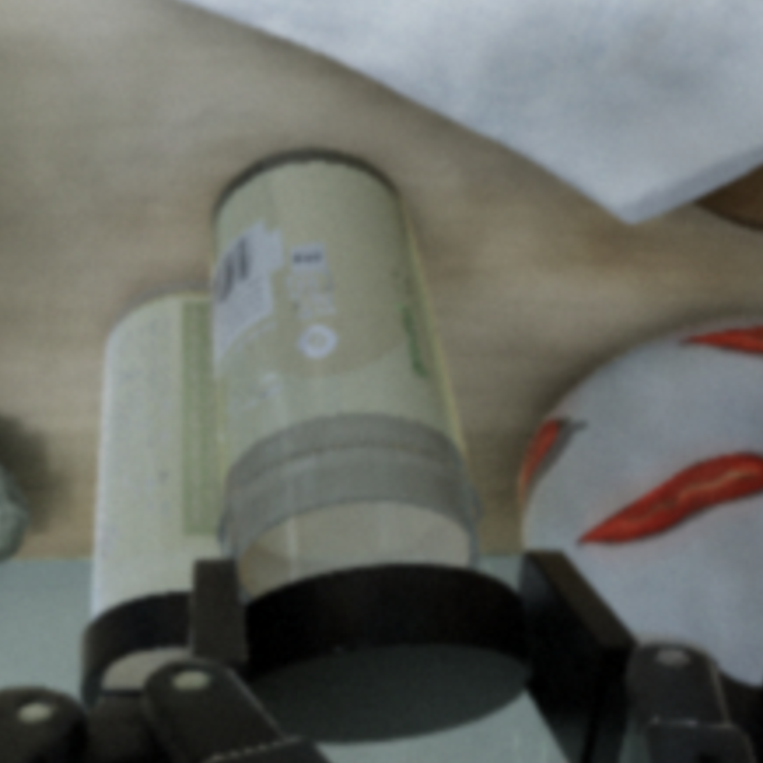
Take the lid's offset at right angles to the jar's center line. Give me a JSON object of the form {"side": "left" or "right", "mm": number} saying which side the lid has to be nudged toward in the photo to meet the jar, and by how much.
{"side": "left", "mm": 1.9}
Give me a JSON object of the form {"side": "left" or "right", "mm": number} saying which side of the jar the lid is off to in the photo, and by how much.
{"side": "right", "mm": 1.9}
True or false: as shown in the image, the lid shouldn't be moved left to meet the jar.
False
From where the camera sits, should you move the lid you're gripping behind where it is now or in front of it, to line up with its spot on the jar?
Behind
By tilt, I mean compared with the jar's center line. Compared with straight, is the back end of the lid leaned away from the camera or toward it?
Away from the camera
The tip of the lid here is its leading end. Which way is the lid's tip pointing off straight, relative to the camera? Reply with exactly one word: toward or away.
toward
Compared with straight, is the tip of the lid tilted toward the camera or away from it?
The tip is tilted 5° toward the camera.
